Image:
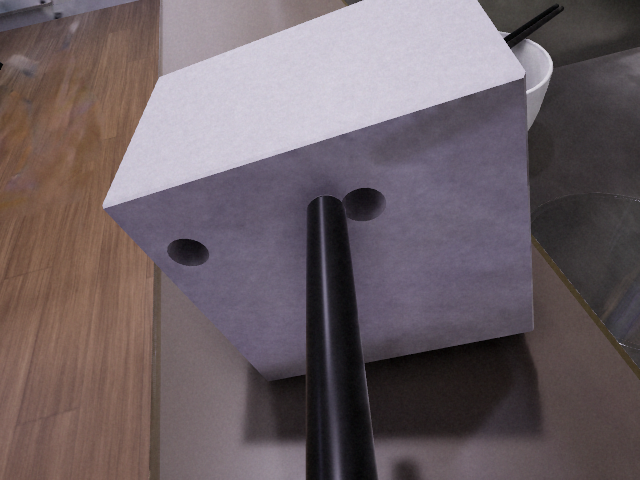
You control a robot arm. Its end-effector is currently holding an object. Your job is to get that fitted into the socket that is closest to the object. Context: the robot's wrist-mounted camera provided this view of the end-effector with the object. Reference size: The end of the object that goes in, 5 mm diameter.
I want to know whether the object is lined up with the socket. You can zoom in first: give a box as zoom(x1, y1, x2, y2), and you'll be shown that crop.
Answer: zoom(70, 120, 430, 480)
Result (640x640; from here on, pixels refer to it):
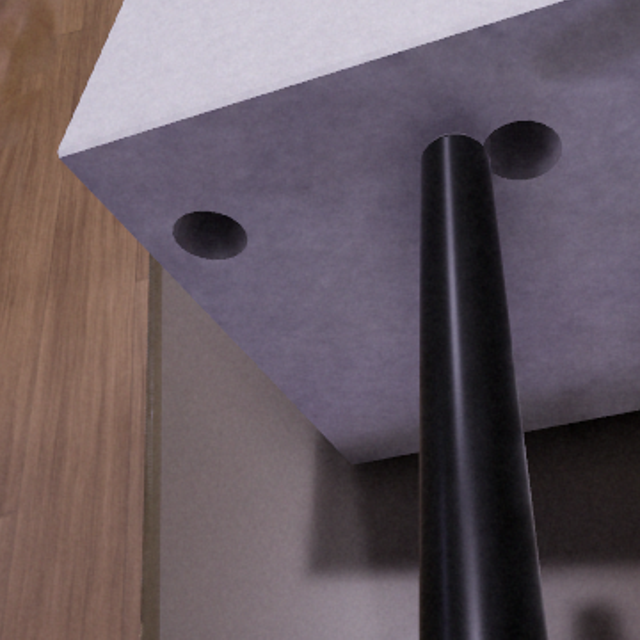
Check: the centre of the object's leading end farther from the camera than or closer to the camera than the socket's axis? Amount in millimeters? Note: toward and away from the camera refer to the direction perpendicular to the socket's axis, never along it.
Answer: Closer, 4.4 mm
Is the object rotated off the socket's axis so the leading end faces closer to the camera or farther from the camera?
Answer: Farther
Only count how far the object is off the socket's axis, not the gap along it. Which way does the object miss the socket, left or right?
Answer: left
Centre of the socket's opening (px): [521, 151]
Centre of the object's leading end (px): [454, 153]
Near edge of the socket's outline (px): [520, 120]
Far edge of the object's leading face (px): [457, 180]
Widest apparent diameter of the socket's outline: 81 px
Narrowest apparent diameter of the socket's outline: 59 px
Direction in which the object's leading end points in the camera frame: [-0.03, -0.68, 0.74]
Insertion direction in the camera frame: [-0.02, -0.73, 0.69]
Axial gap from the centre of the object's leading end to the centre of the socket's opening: 4.4 mm
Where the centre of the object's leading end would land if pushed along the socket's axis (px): [452, 110]
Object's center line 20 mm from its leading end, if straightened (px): [466, 428]
